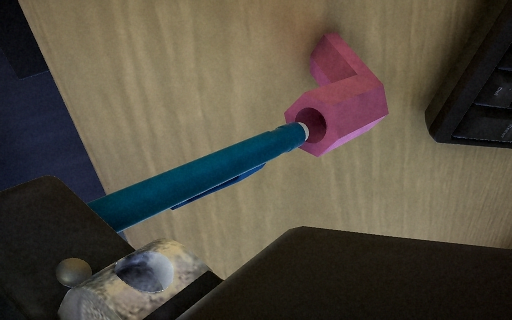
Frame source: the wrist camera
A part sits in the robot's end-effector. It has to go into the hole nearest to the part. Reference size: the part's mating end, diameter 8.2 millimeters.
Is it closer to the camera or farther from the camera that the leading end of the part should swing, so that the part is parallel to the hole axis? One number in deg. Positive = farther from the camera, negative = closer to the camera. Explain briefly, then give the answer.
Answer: If it were straight, the part would be seen about 35° from end-on
It's seen about 35° from end-on
Its tail end leans 35 - 35 = 0°
Answer: 0
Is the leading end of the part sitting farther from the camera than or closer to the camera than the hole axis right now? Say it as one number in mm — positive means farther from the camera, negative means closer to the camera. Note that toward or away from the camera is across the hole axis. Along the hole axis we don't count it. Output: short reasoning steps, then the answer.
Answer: Leading end at (301, 131), hole at (310, 125)
Gap along the axis ≈ 2.1 mm
Pushed straight in, it lands at (304, 130)
Its miss has a component of 6.9 px farther from the camera
Scale that way ≈ 2.61 px/mm
Offset = 6.9 / 2.61 = 2.6 mm
Answer: 2.6
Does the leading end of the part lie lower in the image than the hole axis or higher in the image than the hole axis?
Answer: Lower
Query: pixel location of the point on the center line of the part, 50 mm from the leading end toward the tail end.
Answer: (193, 178)
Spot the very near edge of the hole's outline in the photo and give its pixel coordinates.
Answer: (324, 119)
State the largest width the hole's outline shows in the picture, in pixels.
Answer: 37 px
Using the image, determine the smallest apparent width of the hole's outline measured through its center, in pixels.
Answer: 31 px
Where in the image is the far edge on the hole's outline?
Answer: (296, 131)
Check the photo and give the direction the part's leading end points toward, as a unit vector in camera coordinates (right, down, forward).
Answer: [0.59, -0.27, 0.76]
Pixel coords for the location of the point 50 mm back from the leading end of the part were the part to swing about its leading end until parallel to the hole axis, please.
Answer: (193, 178)
